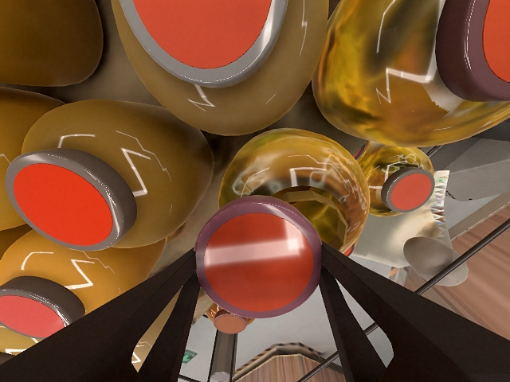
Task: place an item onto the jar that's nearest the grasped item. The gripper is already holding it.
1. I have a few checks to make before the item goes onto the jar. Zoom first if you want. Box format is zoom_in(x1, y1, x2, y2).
zoom_in(100, 82, 400, 382)
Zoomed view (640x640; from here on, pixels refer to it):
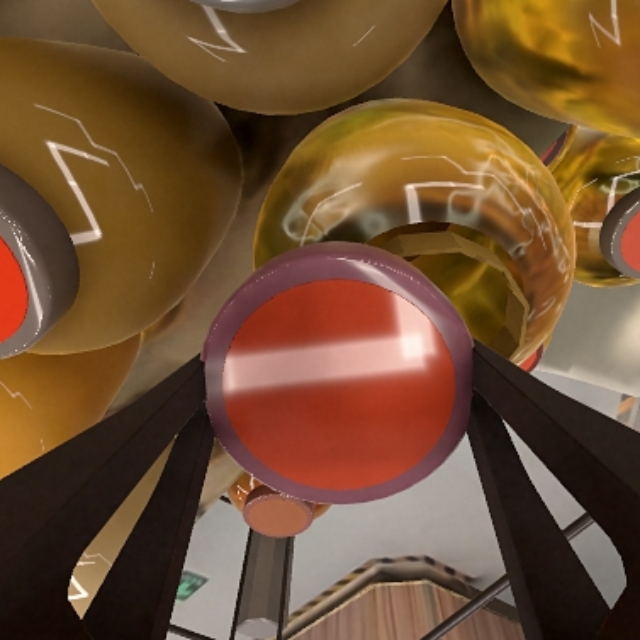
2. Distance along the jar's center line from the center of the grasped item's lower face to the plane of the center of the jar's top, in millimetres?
12 mm
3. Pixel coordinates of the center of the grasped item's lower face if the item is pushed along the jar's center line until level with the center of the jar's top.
[337, 334]
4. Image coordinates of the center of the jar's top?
[430, 333]
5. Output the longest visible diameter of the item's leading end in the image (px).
244
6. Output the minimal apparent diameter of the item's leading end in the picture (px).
224
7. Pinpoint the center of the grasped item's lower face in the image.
[338, 360]
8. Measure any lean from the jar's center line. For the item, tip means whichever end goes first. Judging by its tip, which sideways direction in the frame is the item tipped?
Left
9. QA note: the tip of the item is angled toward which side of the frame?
Left
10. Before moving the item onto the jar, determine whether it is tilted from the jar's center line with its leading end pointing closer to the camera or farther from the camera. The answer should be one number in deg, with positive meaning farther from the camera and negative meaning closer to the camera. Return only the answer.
13
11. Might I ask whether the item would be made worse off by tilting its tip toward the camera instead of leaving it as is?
No
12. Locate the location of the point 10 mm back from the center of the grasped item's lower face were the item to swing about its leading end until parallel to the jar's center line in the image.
[338, 386]
